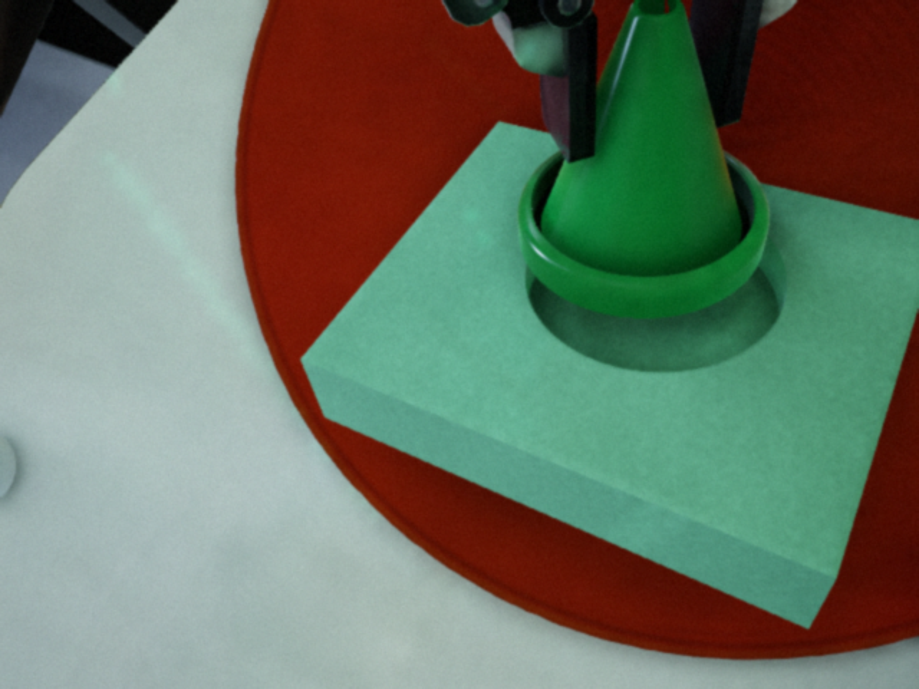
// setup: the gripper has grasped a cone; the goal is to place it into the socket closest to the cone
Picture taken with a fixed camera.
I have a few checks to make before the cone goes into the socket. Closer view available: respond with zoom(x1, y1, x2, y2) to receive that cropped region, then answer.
zoom(379, 0, 919, 540)
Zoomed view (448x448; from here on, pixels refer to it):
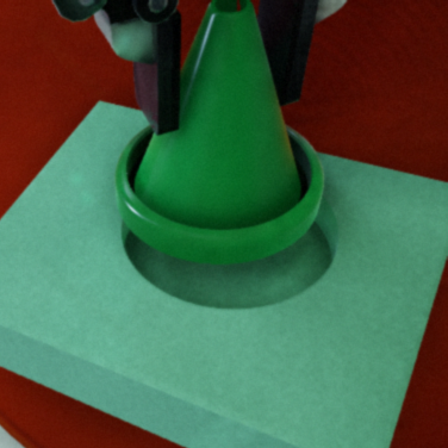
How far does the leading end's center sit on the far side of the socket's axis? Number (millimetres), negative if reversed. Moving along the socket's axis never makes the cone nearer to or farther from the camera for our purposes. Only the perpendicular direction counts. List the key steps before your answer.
Leading end at [215, 191], socket at [226, 225]
Gap along the axis ≈ 4.3 mm
Pushed straight in, it lands at [214, 200]
Its miss has a component of 25.0 px away from the camera
Scale that way ≈ 2.0 px/mm
Offset = 25.0 / 2.0 = 12.5 mm
Answer: 12.5
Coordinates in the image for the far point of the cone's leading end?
[220, 129]
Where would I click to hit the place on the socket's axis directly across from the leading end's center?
[227, 216]
